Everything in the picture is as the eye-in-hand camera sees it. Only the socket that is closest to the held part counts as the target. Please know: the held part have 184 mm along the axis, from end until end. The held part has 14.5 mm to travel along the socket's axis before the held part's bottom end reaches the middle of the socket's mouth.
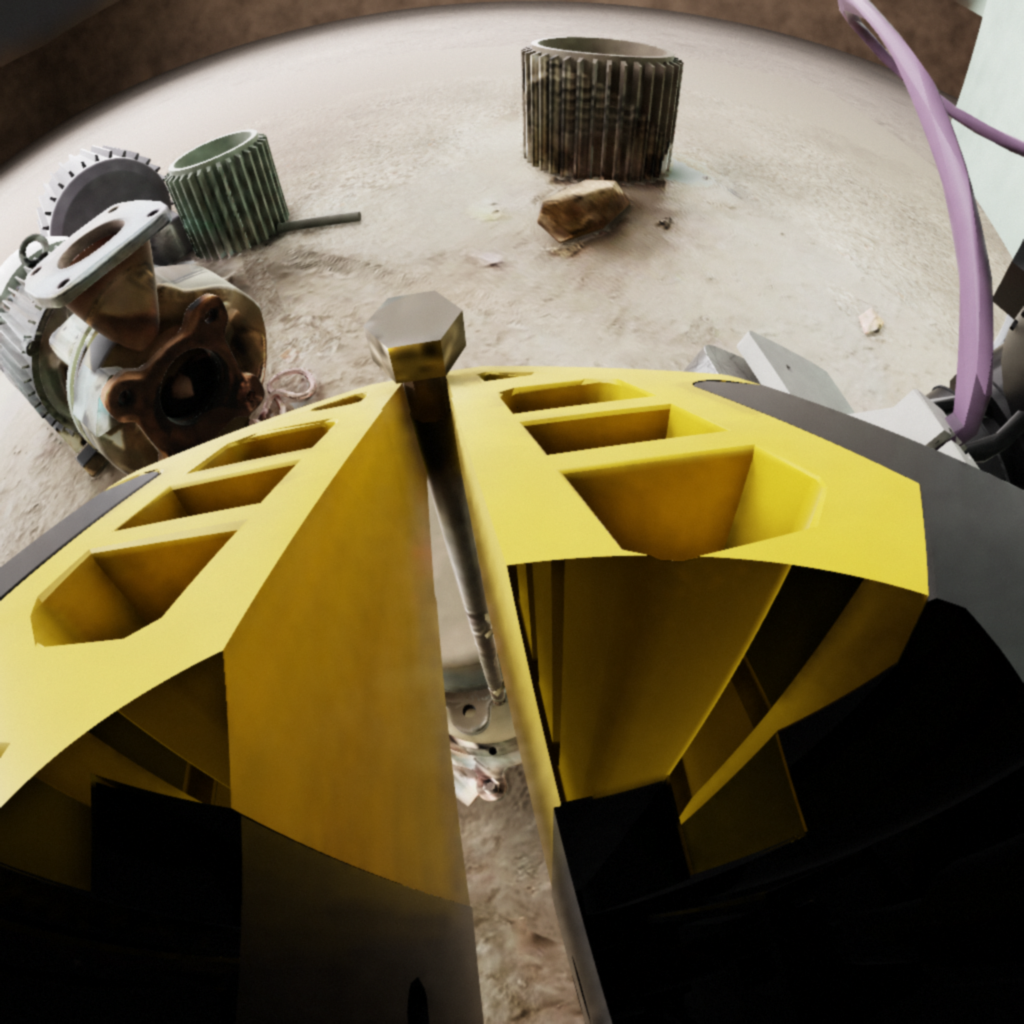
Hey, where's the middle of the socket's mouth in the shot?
[469, 710]
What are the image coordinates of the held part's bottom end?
[499, 700]
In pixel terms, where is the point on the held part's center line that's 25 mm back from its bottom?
[495, 686]
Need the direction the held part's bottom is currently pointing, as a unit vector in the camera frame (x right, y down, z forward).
[0.03, 0.53, 0.85]
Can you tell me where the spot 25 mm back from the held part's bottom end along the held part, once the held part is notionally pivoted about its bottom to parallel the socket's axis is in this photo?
[495, 687]
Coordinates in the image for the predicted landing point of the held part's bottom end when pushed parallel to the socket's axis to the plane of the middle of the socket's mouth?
[500, 706]
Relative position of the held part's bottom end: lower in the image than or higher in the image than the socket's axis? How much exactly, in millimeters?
2.2 mm higher
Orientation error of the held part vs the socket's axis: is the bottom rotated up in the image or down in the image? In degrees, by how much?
1° down
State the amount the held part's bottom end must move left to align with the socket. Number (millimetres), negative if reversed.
+13.9
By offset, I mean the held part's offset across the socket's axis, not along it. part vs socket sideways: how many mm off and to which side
13.9 mm, right
